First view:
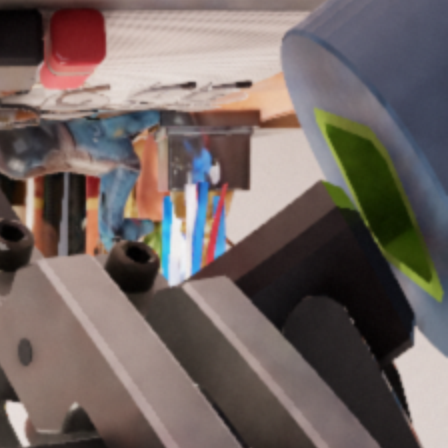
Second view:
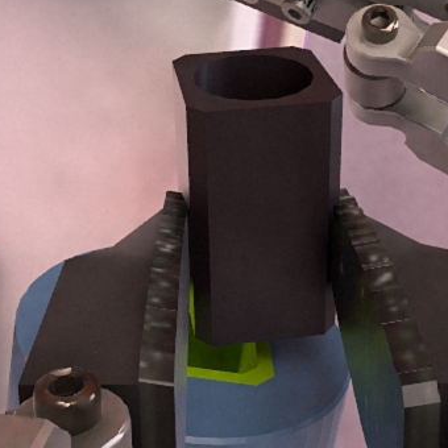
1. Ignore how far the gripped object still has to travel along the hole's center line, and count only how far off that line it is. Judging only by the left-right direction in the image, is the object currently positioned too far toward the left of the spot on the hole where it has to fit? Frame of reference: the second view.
No

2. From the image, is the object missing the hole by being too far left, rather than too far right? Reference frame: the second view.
No

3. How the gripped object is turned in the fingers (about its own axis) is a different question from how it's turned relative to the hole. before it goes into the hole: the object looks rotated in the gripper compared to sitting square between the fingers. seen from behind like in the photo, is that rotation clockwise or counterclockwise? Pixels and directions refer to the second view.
counterclockwise

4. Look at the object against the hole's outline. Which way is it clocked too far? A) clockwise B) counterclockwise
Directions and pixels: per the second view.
B

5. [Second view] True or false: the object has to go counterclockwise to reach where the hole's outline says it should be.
False.

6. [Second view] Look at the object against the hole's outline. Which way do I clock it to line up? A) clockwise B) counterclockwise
A

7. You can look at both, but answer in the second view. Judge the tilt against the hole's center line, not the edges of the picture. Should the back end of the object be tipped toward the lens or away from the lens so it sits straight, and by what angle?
Away from the lens, 8°

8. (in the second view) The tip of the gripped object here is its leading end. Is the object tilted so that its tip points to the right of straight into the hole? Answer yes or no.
yes
